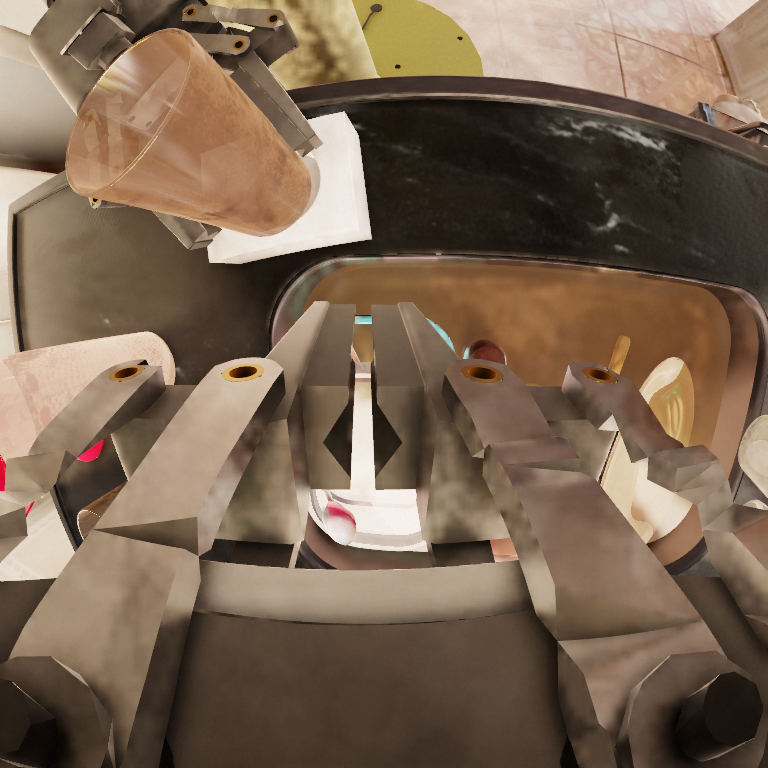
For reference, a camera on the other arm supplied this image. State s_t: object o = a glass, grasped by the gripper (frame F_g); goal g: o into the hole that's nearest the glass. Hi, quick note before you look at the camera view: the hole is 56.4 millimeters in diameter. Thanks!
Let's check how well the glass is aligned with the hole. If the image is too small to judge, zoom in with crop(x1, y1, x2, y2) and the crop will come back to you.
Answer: crop(20, 0, 410, 390)
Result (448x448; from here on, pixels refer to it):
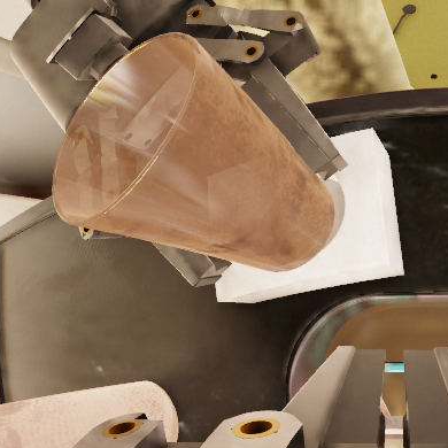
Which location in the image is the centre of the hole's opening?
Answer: x=295, y=211
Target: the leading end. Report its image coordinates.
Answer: x=288, y=223
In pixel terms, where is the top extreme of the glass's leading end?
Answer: x=293, y=178
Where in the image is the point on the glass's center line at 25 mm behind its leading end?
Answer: x=261, y=206
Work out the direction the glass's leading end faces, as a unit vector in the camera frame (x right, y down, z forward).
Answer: [0.22, -0.13, 0.97]
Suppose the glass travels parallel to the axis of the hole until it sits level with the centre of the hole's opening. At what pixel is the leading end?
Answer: x=304, y=231
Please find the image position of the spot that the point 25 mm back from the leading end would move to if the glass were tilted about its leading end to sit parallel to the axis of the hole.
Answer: x=265, y=213
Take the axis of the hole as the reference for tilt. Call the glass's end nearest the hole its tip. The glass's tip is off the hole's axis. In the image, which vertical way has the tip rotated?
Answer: Down
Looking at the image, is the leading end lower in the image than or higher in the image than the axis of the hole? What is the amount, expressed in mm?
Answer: 11.8 mm lower
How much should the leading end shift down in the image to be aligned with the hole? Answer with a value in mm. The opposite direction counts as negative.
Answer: -11.8
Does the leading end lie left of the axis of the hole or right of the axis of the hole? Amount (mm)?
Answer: 5.5 mm right
